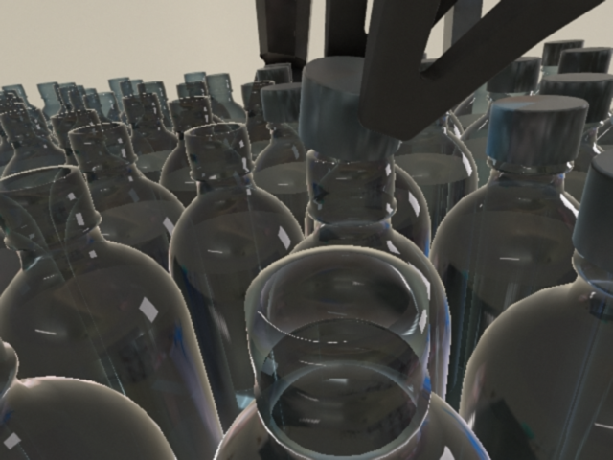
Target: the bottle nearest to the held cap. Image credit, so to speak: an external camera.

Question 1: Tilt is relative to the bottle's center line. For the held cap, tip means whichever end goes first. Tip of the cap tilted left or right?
Left
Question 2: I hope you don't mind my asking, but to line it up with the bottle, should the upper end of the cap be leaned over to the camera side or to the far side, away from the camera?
Far side
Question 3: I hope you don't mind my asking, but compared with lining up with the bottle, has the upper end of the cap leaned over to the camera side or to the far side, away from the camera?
Camera side
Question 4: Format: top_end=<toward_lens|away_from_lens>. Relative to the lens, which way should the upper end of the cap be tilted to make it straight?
top_end=away_from_lens
